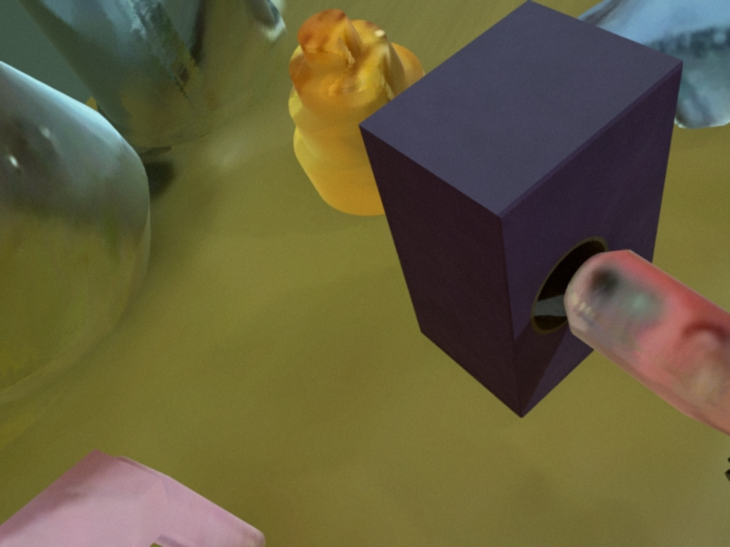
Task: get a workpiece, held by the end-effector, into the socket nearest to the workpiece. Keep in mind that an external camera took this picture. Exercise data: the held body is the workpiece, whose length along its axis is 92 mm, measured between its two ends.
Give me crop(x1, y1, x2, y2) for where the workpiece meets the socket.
crop(460, 170, 730, 440)
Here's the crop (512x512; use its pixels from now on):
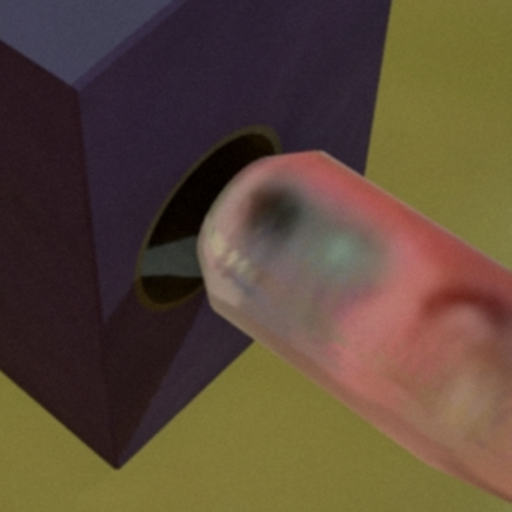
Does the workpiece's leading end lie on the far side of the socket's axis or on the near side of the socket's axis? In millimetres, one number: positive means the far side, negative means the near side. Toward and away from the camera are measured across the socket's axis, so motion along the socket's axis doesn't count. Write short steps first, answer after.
Leading end at [238, 210], socket at [210, 219]
Gap along the axis ≈ 3.2 mm
Pushed straight in, it lands at [216, 196]
Its miss has a component of 8.4 px to the near side
Scale that way ≈ 3.25 px/mm
Offset = 8.4 / 3.25 = 2.6 mm
Answer: -2.6
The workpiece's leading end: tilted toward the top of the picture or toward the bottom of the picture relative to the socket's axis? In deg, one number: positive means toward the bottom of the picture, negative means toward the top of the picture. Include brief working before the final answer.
Leading end at [238, 210]
30 mm back along its center line: [465, 368]
If it were straight, that would be at [469, 363]
The difference has a component of 6.0 px toward the bottom of the picture
At about 9.75 px/mm, that's 6.0 / 9.75 = 0.6 mm
Its back end leans asin(0.6 / 30) = 1° that way, so its leading end points toward the top of the picture
Answer: -1
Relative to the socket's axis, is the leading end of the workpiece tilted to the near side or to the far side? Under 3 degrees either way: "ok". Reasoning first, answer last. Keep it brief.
If it were straight, the workpiece would be seen about 69° from end-on
It's seen about 68° from end-on
Its back end leans 69 - 68 = 1° to the near side, so its leading end points to the far side
Answer: ok
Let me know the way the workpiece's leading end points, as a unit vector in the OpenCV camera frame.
[-0.60, -0.54, 0.58]
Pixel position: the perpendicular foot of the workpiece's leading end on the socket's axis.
[231, 233]
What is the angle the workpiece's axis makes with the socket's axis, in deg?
1 degree
